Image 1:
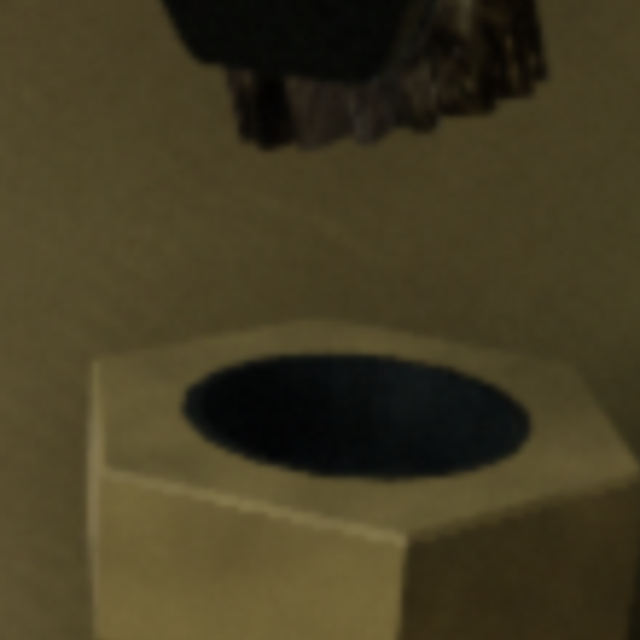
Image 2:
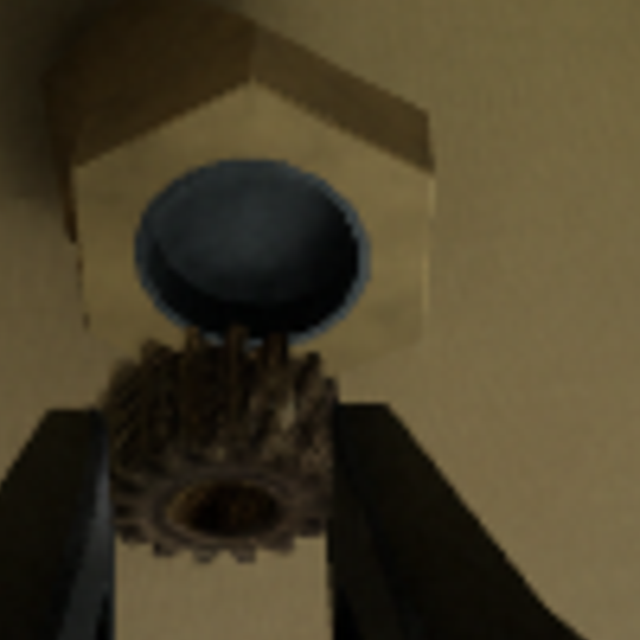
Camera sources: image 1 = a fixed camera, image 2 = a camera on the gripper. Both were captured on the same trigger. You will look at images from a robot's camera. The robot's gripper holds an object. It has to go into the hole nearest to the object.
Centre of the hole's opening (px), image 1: (357,411)
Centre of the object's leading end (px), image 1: (394,103)
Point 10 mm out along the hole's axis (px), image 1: (367,271)
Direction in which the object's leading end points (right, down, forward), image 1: [0.23, 0.93, 0.30]
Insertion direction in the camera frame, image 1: [-0.04, 0.94, 0.34]
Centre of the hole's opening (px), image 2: (251,258)
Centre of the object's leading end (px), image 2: (218,396)
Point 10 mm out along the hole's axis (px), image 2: (246,321)
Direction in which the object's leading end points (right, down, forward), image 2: [-0.04, -0.71, 0.70]
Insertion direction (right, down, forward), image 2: [0.05, -0.51, 0.86]
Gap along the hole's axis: 21 mm
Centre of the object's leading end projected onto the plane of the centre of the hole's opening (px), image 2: (234,254)
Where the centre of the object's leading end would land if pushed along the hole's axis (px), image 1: (373,405)
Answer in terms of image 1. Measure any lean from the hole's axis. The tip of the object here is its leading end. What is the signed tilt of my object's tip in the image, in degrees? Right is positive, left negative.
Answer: 15°
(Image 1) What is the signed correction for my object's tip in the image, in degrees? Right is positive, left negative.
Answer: -15°
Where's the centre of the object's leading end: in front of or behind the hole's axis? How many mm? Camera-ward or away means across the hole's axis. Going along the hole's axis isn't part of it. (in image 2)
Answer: 0 mm
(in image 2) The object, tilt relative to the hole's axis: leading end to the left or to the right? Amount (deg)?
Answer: Left, 6°
